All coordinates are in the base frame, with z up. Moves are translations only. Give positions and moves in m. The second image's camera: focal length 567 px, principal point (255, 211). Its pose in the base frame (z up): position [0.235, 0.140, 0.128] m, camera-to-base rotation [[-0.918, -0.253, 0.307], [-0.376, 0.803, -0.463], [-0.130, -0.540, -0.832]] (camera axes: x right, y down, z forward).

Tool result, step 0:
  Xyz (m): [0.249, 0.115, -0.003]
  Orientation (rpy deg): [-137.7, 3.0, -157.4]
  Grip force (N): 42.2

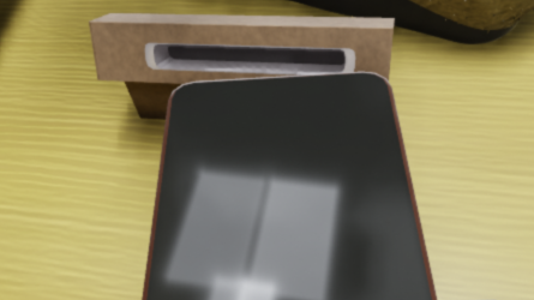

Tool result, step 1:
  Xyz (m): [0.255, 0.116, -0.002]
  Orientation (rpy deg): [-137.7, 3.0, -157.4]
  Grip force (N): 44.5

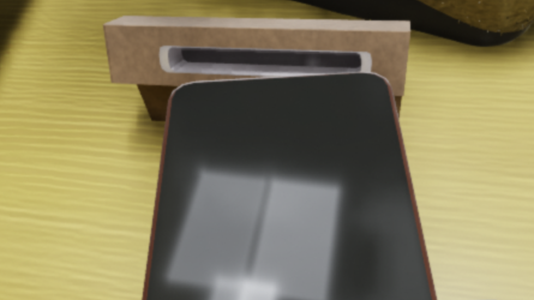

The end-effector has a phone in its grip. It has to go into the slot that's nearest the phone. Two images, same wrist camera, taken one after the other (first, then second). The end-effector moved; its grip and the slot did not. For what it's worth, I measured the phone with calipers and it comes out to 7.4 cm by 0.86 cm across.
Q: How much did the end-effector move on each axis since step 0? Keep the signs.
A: [0.006, 0.001, 0.001]
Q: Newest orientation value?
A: [-137.7, 3.0, -157.4]
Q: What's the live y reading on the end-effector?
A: 0.116
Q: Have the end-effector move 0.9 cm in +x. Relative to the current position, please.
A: [0.009, 0.000, 0.000]
